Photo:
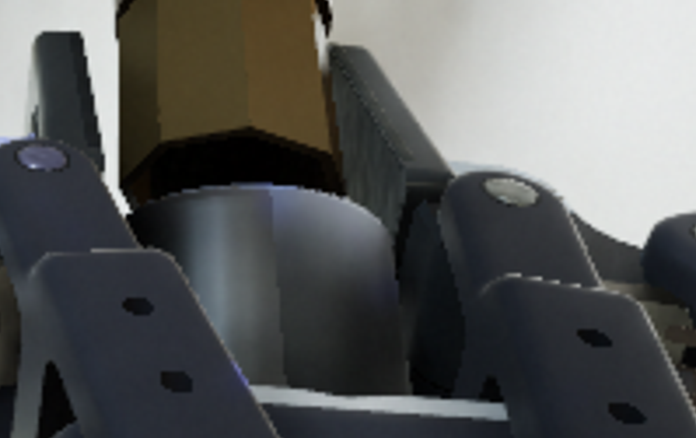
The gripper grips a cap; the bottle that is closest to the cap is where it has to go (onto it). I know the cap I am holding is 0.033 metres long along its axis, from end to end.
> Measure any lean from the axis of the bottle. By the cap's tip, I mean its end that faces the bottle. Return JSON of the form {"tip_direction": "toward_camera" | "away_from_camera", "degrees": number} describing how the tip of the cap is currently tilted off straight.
{"tip_direction": "toward_camera", "degrees": 9}

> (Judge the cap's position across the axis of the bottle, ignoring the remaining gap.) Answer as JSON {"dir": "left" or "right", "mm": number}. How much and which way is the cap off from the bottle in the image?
{"dir": "right", "mm": 0.9}

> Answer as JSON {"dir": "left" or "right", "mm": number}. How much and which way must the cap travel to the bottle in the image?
{"dir": "left", "mm": 0.9}
